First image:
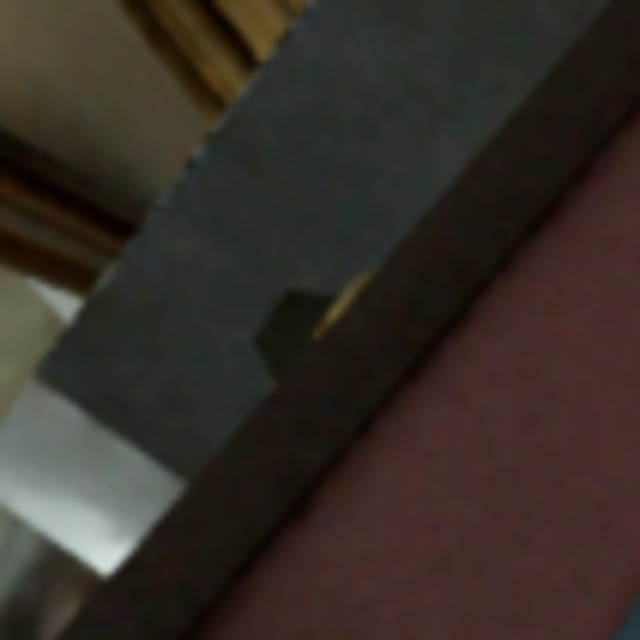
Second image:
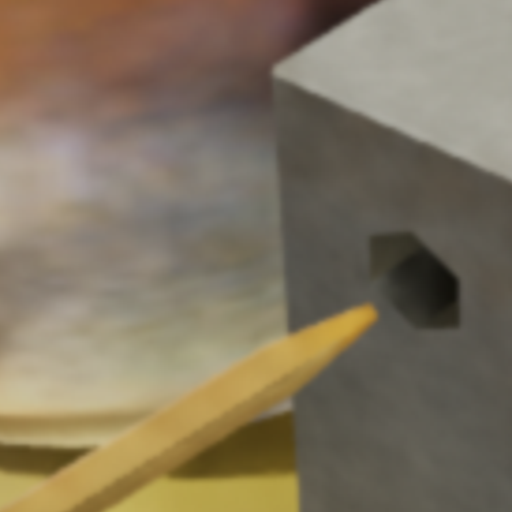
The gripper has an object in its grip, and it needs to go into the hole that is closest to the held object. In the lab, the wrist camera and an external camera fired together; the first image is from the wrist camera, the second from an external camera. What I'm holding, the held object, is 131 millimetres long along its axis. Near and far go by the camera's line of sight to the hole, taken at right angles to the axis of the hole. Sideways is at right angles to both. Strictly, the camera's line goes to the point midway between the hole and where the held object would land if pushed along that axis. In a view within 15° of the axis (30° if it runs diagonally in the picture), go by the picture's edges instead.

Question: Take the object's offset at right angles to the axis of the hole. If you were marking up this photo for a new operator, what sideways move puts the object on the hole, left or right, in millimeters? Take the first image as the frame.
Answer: Right, 1 mm
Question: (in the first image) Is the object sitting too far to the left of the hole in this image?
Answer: Yes
